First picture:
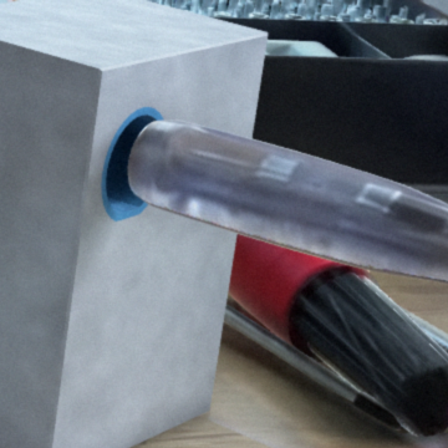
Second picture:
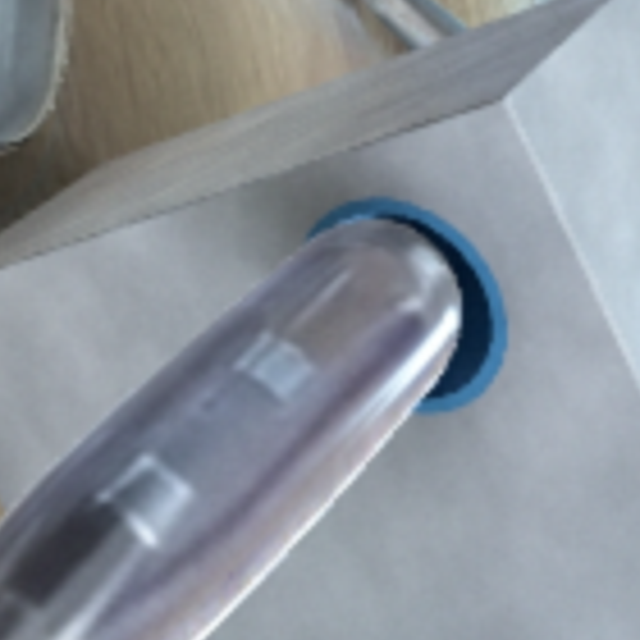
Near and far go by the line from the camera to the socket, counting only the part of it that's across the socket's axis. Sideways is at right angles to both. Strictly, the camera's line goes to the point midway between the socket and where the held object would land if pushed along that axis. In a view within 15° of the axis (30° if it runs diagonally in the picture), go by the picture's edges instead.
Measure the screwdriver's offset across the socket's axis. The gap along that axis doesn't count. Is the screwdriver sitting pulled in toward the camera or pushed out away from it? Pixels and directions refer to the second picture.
Pulled in toward the camera, 4 mm.
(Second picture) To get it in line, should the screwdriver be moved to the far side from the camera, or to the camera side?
To the far side from the camera, 4 mm.
